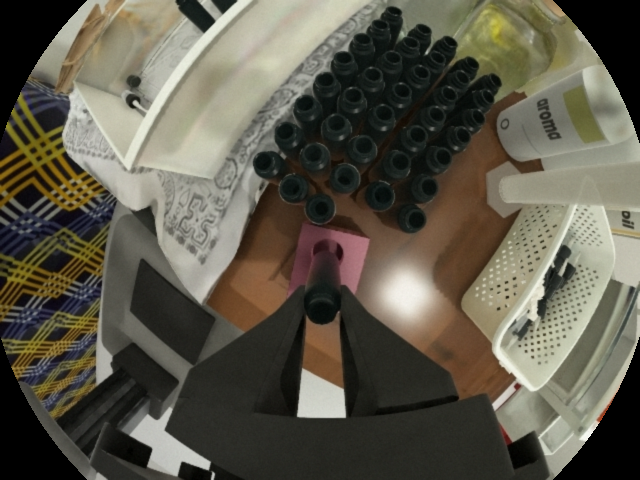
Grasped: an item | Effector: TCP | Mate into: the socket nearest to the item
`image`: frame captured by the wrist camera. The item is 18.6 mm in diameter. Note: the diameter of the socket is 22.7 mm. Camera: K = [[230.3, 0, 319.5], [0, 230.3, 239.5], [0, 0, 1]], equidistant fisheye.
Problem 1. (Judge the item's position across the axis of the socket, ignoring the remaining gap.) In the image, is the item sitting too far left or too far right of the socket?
Left

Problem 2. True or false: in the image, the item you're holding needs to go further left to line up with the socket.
False

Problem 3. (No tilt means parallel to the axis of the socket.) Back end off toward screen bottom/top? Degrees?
Toward screen bottom, 6°

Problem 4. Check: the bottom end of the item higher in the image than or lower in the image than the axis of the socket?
lower

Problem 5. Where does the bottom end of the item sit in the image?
[325, 263]

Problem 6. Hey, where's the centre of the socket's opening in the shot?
[327, 255]

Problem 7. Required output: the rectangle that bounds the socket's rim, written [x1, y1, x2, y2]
[310, 238, 343, 271]

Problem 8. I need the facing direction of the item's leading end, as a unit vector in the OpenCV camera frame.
[0.05, -0.23, 0.97]

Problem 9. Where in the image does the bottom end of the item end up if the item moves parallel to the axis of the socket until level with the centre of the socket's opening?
[325, 261]

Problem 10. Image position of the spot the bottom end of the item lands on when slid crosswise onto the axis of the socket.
[327, 256]
